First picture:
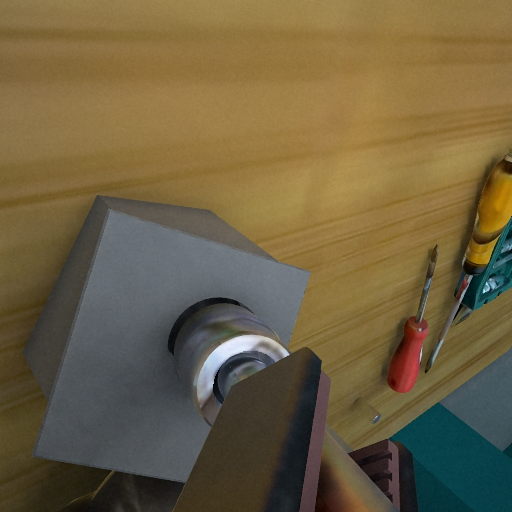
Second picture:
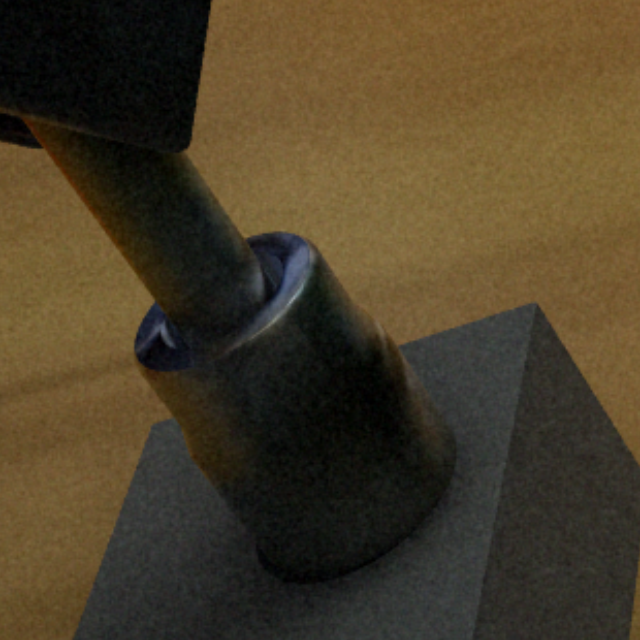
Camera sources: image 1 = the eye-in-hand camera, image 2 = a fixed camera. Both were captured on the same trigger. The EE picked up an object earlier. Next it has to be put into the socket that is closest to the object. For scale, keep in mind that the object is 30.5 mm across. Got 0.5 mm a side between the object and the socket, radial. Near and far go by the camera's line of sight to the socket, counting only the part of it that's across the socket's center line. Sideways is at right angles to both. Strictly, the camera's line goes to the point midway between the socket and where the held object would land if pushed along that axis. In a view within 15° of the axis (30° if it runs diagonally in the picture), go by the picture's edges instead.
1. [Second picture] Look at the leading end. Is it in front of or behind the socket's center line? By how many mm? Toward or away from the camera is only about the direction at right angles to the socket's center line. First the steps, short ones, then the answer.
The second picture: leading end at [360, 494], socket at [353, 495]
The first picture: leading end at [221, 349], socket at [217, 345]
Let g be the gap along the axis, d the offset away from the second picture's camera, and s the offset to the right in the second picture
s ≈ 0.9 mm
In the second picture it looks -0.4 mm out along the axis: 0.84 g + 0.55 d = -0.4
In the first picture it looks 1.9 mm out along the axis: 0.31 g - 0.92 d + 0.25 s = 1.9
Solving: g = 0.6 mm, d = -1.6 mm
So: in front, 1.6 mm
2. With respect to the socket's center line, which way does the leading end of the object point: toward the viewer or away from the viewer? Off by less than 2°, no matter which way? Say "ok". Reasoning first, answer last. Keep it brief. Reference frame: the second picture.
Leading end at [360, 494]
50 mm back along its center line: [161, 216]
If it were straight, that would be at [157, 221]
The difference has a component of 1.8 px away from the viewer
At about 3.4 px/mm, that's 1.8 / 3.4 = 0.5 mm
Its rear end leans asin(0.5 / 50) = 1° that way, so its leading end points toward the viewer
So: ok
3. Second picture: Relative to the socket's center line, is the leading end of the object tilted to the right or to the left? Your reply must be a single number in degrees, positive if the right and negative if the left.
-1
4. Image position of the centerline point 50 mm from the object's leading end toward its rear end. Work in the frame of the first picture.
[263, 406]
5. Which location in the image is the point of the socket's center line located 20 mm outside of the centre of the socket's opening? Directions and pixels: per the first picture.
[229, 364]
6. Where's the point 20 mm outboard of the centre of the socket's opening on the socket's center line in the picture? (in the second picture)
[277, 394]
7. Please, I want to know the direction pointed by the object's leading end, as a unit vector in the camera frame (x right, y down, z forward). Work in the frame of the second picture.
[0.46, 0.69, 0.56]
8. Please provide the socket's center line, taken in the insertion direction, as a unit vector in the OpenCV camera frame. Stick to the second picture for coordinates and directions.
[0.46, 0.68, 0.57]
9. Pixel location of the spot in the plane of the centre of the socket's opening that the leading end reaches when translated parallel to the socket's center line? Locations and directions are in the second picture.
[363, 497]
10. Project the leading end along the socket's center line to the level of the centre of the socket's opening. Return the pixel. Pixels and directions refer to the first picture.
[221, 349]
